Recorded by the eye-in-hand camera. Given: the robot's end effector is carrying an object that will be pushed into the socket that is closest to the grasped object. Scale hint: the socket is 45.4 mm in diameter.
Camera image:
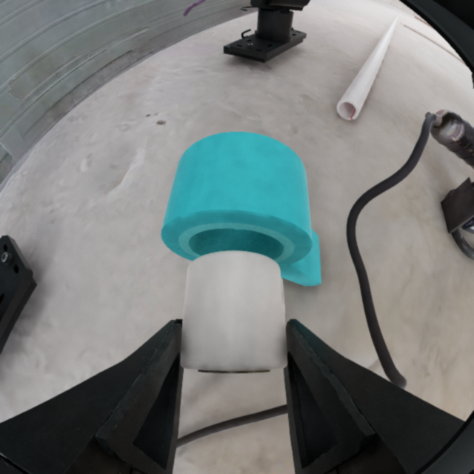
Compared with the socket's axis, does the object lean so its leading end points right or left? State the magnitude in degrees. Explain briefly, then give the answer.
Leading end at [233, 271]
30 mm back along its center line: [233, 338]
If it were straight, that would be at [228, 338]
The difference has a component of 5.1 px right
At about 2.42 px/mm, that's 5.1 / 2.42 = 2.1 mm
Its tail end leans asin(2.1 / 30) = 4° that way, so its leading end points left
Final answer: left, 4 degrees
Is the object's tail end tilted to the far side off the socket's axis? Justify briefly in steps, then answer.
If it were straight, the object would be seen about 75° from end-on
It's seen about 67° from end-on
Its tail end leans 75 - 67 = 8° to the near side, so its leading end points to the far side
Final answer: no
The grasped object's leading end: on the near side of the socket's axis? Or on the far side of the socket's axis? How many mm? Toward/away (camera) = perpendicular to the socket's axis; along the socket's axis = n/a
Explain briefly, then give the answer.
Leading end at [233, 271], socket at [235, 249]
Gap along the axis ≈ 11.6 mm
Pushed straight in, it lands at [235, 247]
Its miss has a component of 1.9 px to the near side
Scale that way ≈ 0.76 px/mm
Offset = 1.9 / 0.76 = 2.5 mm
Final answer: near side, 2.5 mm
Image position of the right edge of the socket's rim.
[283, 253]
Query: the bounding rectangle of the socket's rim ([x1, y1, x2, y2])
[188, 228, 284, 263]
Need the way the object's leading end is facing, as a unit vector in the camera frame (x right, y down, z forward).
[0.00, -0.85, 0.53]
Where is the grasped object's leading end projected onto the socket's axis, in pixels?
[234, 272]
